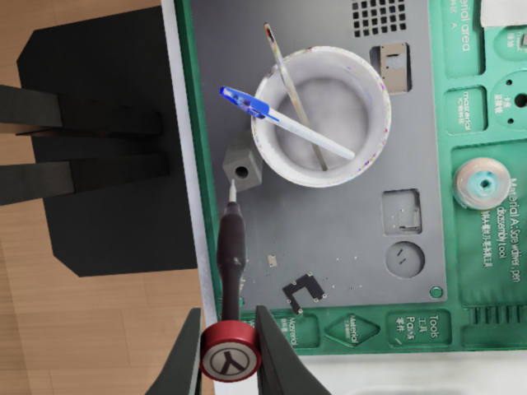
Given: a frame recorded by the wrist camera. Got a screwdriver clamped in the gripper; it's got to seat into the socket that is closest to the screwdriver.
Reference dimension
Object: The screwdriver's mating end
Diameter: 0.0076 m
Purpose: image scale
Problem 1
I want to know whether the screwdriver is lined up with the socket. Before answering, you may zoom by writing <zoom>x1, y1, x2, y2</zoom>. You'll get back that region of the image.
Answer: <zoom>190, 120, 290, 220</zoom>
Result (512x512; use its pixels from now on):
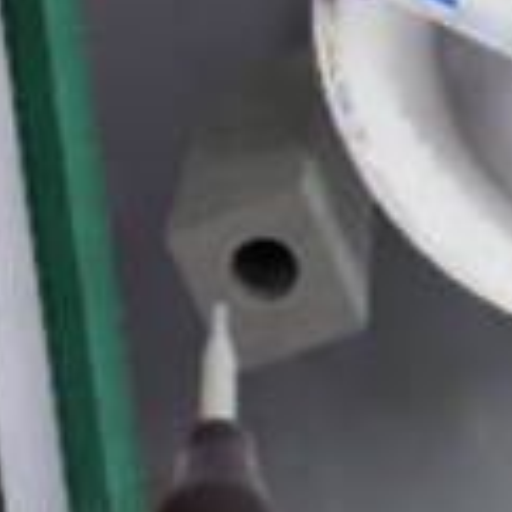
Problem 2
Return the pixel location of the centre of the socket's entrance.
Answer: (264, 270)
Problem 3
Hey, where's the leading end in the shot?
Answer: (220, 304)
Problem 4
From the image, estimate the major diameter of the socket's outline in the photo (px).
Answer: 71
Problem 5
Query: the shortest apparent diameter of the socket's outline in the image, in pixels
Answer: 64
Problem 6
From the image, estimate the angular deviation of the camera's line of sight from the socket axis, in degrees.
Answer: 24
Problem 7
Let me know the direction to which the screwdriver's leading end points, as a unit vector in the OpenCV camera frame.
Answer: [-0.06, -0.45, 0.89]
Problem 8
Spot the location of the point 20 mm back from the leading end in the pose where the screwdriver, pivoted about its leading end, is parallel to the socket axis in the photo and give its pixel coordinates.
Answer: (202, 383)
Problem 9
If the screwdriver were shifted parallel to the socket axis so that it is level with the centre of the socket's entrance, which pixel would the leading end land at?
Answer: (228, 266)
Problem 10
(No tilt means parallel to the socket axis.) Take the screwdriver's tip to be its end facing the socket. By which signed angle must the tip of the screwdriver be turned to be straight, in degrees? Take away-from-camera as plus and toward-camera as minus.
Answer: -2°
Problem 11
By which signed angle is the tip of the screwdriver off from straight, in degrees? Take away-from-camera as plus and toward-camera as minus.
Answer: +2°
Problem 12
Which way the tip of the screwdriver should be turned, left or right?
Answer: It should be turned to the right.
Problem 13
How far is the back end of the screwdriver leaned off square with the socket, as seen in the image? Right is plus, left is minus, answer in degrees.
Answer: 5°
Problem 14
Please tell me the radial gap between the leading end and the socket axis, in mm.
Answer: 4
